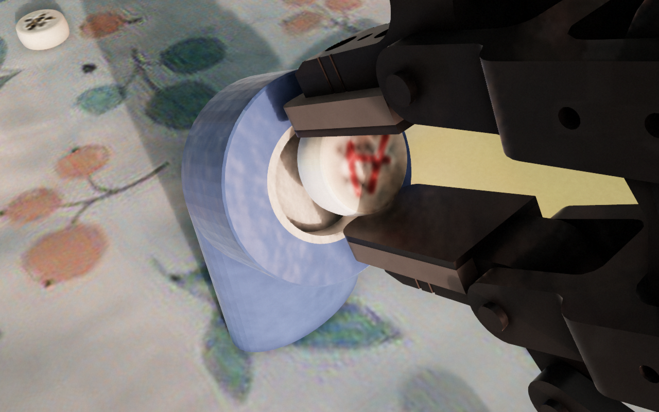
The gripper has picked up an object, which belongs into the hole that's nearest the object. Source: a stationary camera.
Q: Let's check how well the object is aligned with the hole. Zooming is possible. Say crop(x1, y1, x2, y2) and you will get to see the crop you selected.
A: crop(230, 60, 470, 300)
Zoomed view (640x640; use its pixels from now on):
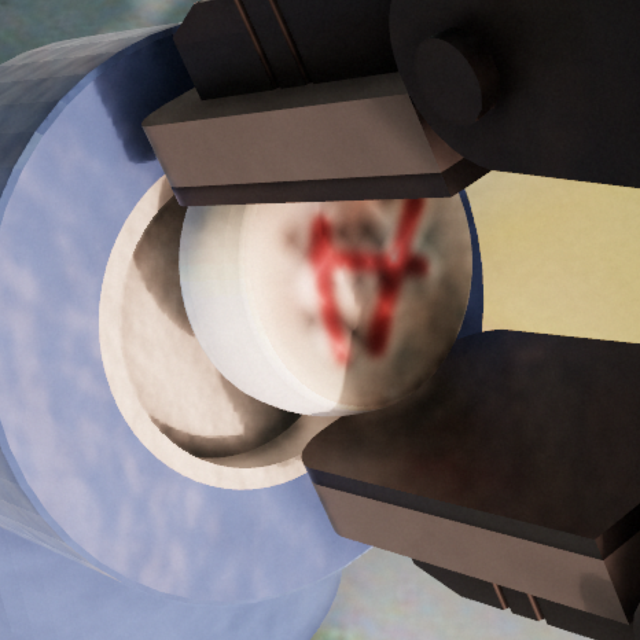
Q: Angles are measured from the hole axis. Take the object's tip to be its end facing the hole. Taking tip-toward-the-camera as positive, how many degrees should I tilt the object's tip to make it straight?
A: -5 degrees
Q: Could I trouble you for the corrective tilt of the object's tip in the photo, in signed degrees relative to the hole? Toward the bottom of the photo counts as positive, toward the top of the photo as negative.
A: -4°
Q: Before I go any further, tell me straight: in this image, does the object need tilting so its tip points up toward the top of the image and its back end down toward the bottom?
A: Yes
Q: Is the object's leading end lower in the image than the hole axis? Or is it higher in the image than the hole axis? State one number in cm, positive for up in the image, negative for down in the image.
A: 0.5
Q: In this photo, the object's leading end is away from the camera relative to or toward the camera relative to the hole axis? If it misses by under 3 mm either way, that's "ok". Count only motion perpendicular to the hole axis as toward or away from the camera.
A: ok
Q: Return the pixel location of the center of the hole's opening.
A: [256, 316]
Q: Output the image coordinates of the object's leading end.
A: [291, 264]
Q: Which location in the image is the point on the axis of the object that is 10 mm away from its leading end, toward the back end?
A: [368, 262]
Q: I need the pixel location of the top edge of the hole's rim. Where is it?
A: [274, 163]
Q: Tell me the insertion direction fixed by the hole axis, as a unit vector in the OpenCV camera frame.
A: [-0.52, -0.11, 0.84]
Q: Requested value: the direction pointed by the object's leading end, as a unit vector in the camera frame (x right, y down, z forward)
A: [-0.60, -0.04, 0.80]
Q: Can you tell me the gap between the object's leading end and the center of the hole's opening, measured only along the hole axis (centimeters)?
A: 0.3
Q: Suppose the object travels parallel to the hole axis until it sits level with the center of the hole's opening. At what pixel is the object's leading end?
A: [271, 262]
